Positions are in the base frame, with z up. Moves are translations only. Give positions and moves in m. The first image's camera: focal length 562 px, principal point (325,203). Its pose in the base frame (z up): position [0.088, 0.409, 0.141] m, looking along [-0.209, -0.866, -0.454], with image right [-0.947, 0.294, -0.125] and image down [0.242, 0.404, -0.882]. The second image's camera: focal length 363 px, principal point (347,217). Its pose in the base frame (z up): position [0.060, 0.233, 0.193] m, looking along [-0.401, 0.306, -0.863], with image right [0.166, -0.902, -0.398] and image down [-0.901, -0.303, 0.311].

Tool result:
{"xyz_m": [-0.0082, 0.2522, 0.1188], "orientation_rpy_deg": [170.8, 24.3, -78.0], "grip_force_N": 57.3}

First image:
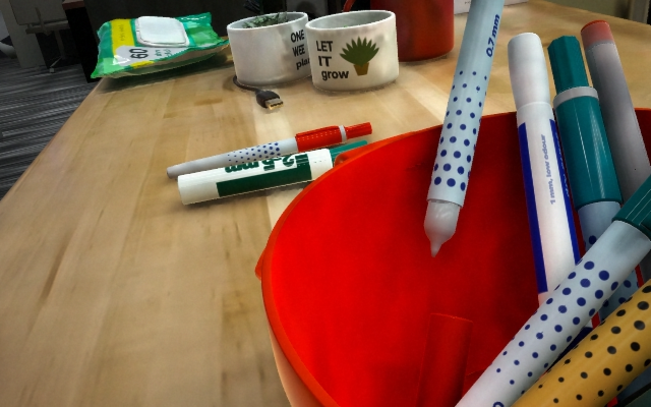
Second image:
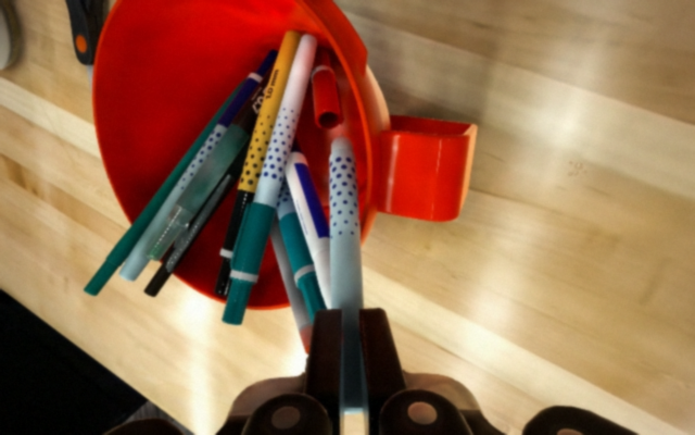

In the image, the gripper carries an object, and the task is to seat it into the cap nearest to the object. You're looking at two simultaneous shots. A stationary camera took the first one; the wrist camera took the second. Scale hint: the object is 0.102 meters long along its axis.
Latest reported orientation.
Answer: [170.8, 24.3, -78.0]
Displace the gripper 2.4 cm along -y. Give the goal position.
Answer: [-0.0082, 0.2282, 0.1188]
